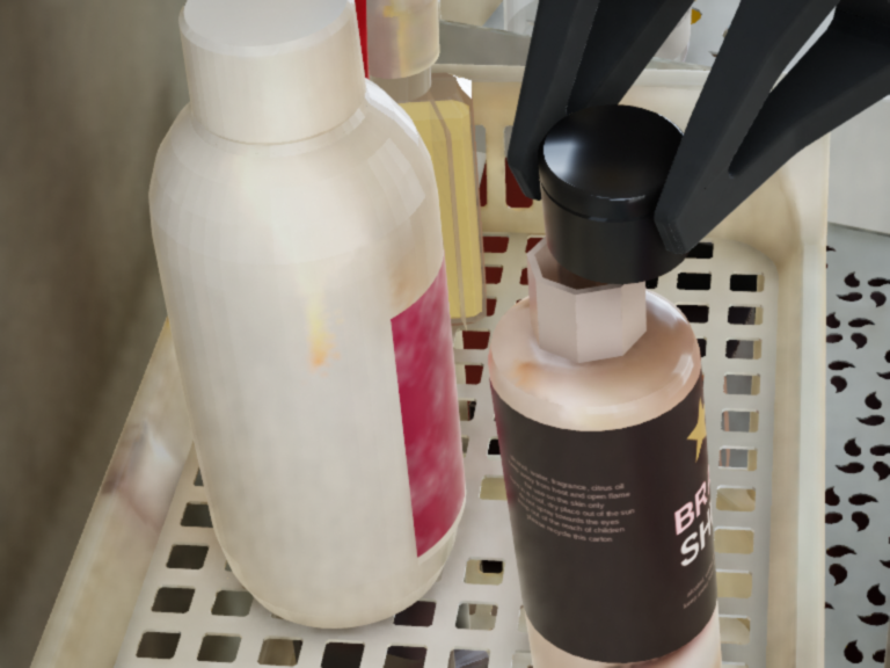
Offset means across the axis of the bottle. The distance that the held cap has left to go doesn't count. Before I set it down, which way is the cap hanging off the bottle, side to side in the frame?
Right

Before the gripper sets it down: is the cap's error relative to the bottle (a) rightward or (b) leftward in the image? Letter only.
a

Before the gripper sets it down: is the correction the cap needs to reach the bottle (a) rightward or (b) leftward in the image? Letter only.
b

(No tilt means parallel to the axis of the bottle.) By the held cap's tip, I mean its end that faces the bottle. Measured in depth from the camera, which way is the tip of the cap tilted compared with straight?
Away from the camera

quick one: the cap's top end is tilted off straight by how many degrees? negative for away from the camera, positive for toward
+6°

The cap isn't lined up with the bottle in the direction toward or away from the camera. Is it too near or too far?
Too near

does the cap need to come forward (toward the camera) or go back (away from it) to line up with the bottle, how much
back, 4.6 mm
